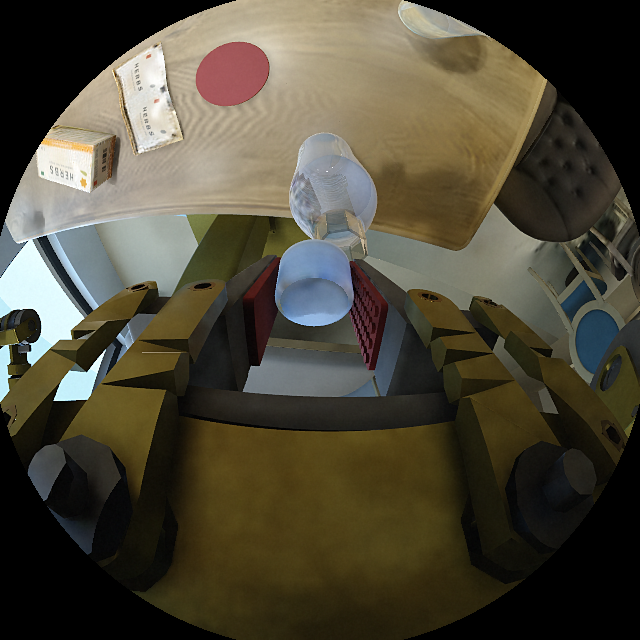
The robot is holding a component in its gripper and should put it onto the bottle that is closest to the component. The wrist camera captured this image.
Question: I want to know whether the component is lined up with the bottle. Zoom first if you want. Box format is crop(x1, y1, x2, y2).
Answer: crop(260, 170, 420, 330)
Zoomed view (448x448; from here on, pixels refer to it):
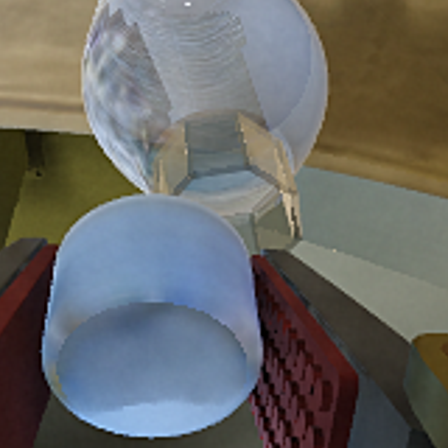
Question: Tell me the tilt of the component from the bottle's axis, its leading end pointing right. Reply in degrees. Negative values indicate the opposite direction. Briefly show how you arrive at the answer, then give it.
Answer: Leading end at [152, 274]
20 mm back along its center line: [152, 361]
If it were straight, that would be at [152, 367]
The difference has a component of 0.2 px right
At about 7.07 px/mm, that's 0.2 / 7.07 = 0.0 mm
Its tail end leans asin(0.0 / 20) = 0° that way
Final answer: 0
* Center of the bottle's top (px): [230, 227]
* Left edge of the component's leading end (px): [56, 283]
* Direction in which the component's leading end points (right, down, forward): [-0.01, -0.77, 0.64]
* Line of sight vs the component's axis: 37 degrees
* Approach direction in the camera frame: [-0.02, -0.81, 0.59]
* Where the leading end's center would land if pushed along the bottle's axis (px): [152, 237]
